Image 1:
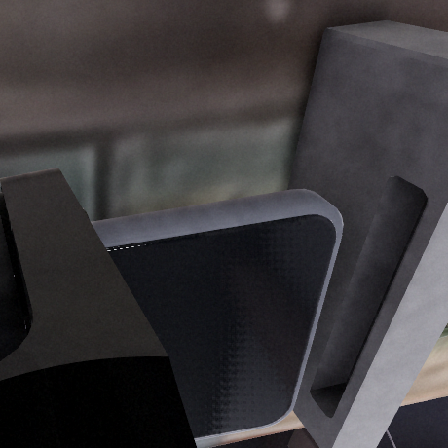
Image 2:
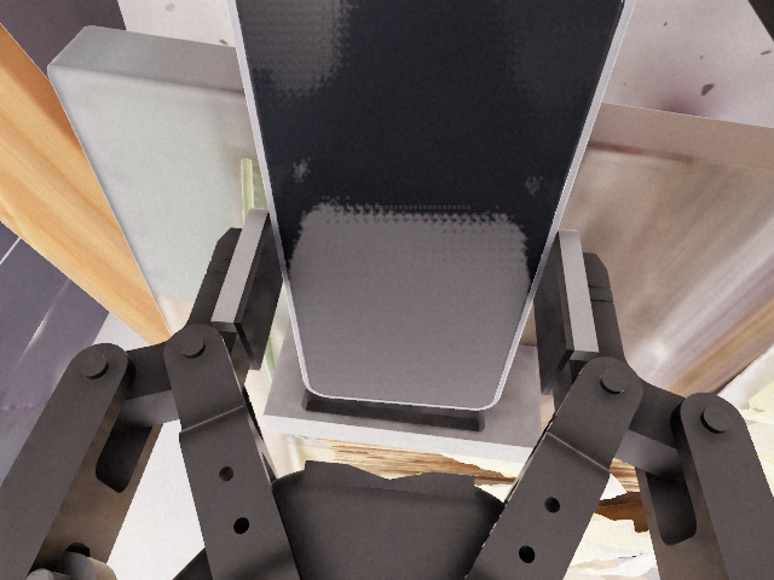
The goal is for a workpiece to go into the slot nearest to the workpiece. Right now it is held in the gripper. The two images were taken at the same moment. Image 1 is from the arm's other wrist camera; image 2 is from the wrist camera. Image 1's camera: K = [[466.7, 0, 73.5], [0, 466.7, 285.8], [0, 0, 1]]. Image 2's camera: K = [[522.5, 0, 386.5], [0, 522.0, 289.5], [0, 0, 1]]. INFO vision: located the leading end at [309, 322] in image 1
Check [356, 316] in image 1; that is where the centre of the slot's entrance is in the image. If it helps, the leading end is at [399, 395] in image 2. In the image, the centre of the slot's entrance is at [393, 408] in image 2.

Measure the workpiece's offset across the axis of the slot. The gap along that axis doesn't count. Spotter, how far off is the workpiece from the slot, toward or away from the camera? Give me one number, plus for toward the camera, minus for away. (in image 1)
+1.7 mm
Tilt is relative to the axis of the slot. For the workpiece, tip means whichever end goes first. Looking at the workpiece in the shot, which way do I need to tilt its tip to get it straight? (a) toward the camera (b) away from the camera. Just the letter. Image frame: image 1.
b
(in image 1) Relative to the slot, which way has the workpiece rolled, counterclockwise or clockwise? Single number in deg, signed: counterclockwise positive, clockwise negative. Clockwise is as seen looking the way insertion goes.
+1.3
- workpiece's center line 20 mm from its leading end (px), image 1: [229, 335]
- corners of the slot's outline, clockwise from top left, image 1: [390, 172], [431, 194], [330, 421], [308, 393]
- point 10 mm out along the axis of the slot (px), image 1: [319, 324]
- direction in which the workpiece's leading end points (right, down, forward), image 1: [0.99, -0.16, 0.05]
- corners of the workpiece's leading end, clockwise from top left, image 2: [320, 378], [482, 392], [483, 412], [316, 397]
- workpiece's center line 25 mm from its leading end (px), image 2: [402, 357]
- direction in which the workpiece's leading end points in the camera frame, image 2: [-0.02, 0.66, 0.75]
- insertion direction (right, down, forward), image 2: [-0.03, 0.60, 0.80]
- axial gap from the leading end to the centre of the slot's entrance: 13.4 mm
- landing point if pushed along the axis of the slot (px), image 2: [398, 410]
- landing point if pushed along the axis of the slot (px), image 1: [359, 311]
